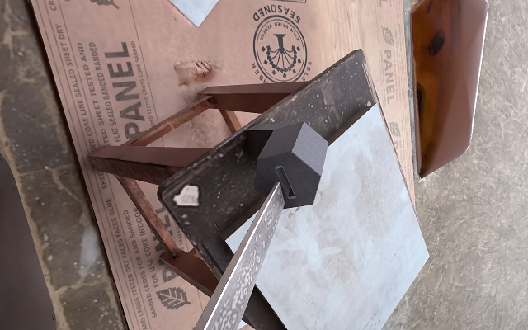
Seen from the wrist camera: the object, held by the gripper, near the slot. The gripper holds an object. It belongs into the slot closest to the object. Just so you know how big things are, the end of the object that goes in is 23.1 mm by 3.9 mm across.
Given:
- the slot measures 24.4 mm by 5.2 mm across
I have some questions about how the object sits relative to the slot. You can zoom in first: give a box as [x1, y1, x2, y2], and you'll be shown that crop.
[220, 130, 350, 260]
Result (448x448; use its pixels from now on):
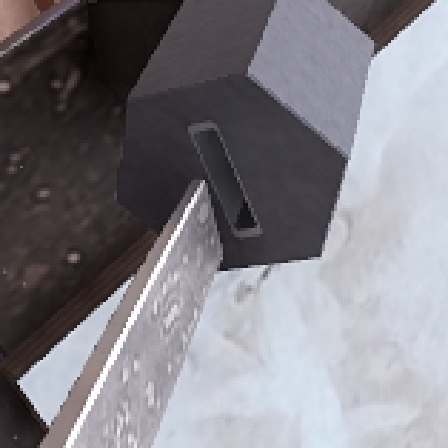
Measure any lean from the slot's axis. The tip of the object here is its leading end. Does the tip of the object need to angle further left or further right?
Further left
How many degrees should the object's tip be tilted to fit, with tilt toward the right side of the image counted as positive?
-3°
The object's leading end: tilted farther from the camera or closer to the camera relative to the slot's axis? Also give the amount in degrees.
4° closer
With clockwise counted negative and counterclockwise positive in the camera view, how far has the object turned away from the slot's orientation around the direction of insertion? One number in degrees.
-11°
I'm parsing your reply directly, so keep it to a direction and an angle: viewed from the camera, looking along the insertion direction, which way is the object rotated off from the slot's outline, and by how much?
clockwise 11°
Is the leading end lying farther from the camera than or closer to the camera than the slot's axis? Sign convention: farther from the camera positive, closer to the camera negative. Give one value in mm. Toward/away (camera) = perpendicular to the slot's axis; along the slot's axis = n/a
6.3
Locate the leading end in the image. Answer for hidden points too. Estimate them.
[207, 218]
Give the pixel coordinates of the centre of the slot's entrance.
[225, 181]
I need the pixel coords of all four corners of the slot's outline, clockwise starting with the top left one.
[191, 133], [215, 128], [258, 227], [234, 231]
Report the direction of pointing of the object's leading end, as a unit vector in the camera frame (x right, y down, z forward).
[0.33, -0.56, 0.76]
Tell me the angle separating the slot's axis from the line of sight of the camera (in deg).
38
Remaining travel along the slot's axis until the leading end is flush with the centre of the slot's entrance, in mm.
5.2 mm
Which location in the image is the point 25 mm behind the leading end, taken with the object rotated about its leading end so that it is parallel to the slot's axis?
[175, 301]
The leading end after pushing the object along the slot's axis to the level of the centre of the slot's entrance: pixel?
[213, 203]
